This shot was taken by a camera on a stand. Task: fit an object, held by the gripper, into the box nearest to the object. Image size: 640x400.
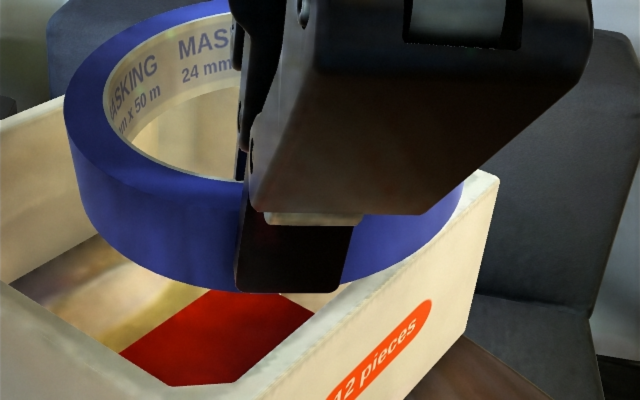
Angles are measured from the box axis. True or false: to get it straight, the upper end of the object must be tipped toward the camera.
False

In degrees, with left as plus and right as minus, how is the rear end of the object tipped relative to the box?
+4°

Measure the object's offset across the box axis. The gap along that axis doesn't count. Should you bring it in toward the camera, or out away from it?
Out away from it

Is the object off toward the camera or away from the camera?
toward the camera

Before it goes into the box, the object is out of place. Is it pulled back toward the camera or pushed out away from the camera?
Pulled back

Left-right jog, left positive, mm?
23.4 mm
